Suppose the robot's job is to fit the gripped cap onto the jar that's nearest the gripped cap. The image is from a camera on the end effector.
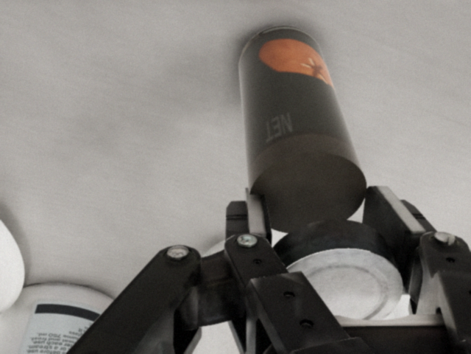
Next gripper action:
Swing the gripped cap's back end 7 degrees away from the viewer, pivoting on its leading end. Shift the gripped cap 2 mm to the left and 10 mm toward the viewer. Then push it straight on.

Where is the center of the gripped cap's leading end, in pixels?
(326, 266)

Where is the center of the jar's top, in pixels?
(307, 196)

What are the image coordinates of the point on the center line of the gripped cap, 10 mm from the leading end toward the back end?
(333, 291)

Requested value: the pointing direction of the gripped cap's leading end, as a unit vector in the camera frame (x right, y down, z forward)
[-0.04, -0.60, 0.80]

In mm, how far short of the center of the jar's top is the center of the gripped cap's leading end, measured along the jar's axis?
22 mm

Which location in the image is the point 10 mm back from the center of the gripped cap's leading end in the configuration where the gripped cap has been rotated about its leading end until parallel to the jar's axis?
(332, 293)

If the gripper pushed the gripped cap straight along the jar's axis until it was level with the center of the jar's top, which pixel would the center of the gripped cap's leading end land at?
(315, 214)

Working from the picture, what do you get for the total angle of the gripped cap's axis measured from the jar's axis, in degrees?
7
